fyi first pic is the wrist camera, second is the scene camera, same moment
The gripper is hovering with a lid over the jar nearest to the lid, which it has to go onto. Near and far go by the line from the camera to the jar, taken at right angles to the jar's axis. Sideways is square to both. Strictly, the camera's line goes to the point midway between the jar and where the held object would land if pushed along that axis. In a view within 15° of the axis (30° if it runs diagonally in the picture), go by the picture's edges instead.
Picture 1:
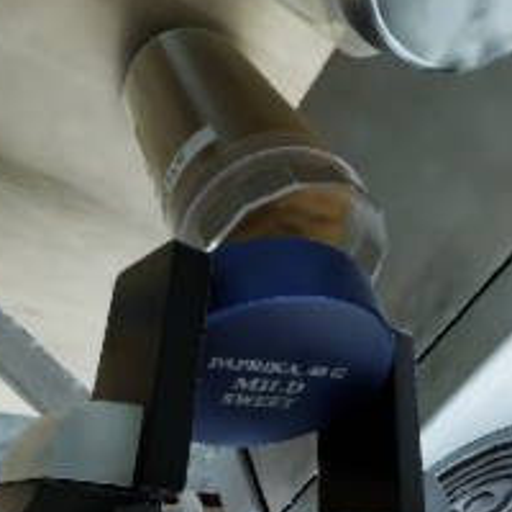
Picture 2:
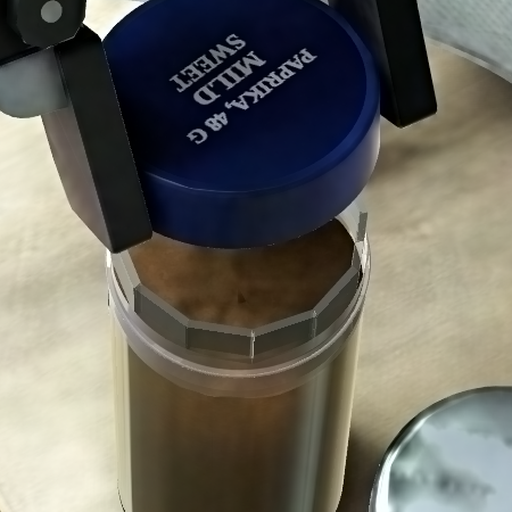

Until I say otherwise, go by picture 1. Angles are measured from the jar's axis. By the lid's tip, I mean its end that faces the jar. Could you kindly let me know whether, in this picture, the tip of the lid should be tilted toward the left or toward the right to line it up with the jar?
The tip should be tilted toward the left.

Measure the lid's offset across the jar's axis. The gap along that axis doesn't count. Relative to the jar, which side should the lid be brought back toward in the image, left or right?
Right

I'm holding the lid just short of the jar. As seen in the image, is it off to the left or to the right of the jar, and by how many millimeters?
To the left, 12 mm

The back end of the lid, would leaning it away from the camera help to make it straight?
No

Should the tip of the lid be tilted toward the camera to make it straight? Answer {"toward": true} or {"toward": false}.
{"toward": false}

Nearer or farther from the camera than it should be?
farther
